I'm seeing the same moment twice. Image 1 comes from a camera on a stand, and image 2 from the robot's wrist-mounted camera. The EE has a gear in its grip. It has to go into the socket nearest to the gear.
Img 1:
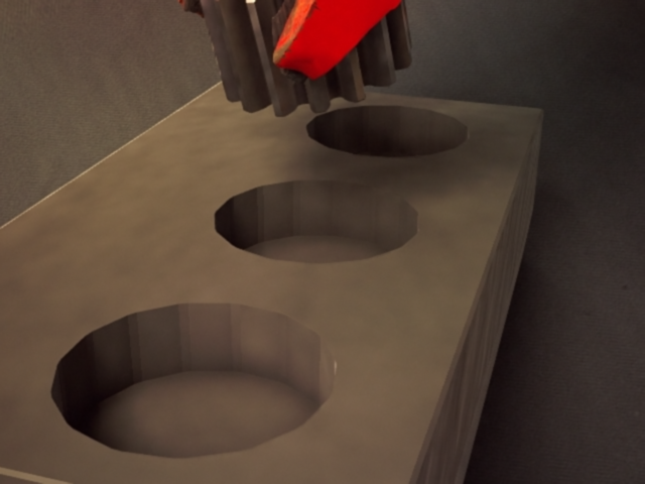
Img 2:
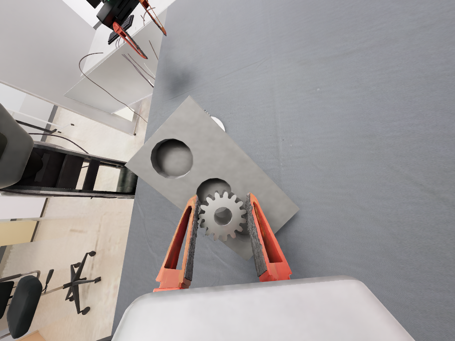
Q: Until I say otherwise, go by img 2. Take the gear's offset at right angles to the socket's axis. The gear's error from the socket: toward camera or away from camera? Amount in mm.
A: Away from camera, 4.1 mm.
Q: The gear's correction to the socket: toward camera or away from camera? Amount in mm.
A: Toward camera, 4.1 mm.
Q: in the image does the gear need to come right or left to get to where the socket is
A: left
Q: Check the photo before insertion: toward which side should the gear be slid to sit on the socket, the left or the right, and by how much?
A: The left, 6.0 mm
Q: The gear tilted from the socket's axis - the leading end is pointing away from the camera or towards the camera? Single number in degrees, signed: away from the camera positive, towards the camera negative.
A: 15
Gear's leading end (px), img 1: (318, 71)
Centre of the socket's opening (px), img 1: (317, 217)
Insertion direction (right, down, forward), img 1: [-0.01, 0.91, 0.42]
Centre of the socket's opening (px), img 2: (214, 196)
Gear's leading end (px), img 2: (221, 210)
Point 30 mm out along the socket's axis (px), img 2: (215, 206)
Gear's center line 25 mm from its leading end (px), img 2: (223, 216)
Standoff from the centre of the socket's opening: 32.0 mm
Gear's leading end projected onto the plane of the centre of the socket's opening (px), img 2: (219, 198)
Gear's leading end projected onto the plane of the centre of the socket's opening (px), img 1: (317, 205)
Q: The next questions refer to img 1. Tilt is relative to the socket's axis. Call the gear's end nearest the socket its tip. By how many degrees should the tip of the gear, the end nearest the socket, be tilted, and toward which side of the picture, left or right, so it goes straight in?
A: 12° to the left
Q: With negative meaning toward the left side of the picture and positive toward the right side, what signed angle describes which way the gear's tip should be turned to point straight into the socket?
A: -12°
